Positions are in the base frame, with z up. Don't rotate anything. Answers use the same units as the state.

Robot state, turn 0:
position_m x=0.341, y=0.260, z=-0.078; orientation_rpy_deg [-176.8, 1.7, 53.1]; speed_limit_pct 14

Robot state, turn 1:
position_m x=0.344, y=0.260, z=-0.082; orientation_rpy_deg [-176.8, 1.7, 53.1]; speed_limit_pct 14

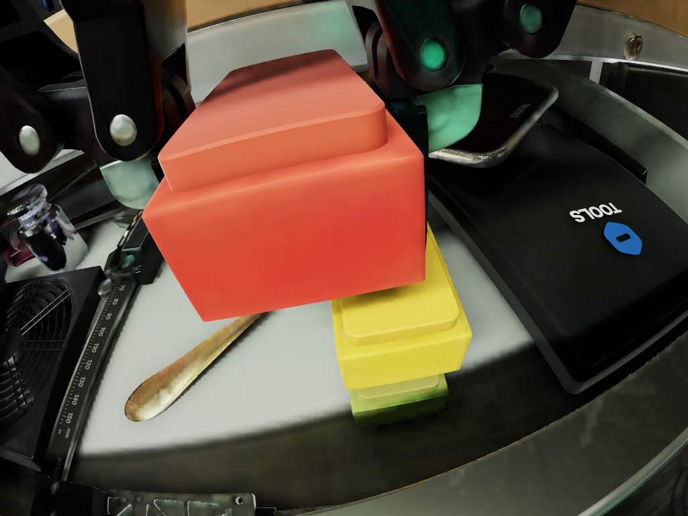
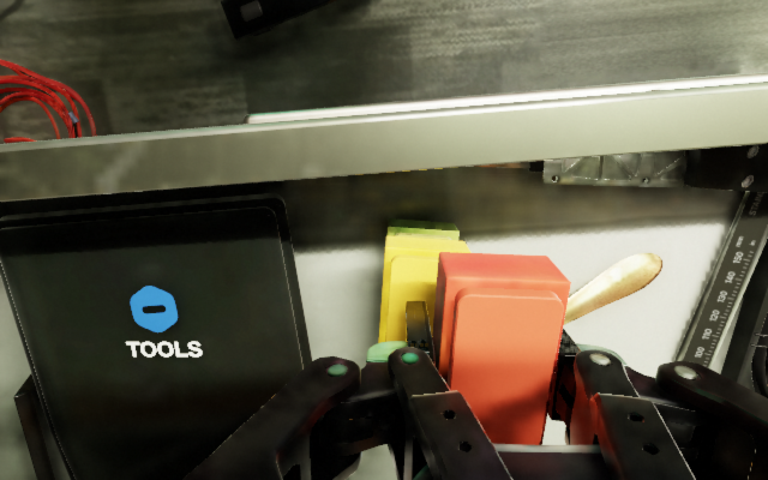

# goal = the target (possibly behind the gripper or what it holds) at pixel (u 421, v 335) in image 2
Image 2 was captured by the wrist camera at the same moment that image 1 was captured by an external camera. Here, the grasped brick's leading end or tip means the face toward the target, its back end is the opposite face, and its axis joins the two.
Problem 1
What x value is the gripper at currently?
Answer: 0.344 m
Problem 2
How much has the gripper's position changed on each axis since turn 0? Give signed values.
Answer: x=0.003, y=0.000, z=-0.004
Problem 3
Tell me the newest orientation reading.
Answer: [-176.8, 1.7, 53.1]
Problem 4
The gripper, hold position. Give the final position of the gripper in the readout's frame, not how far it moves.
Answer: x=0.344, y=0.260, z=-0.082
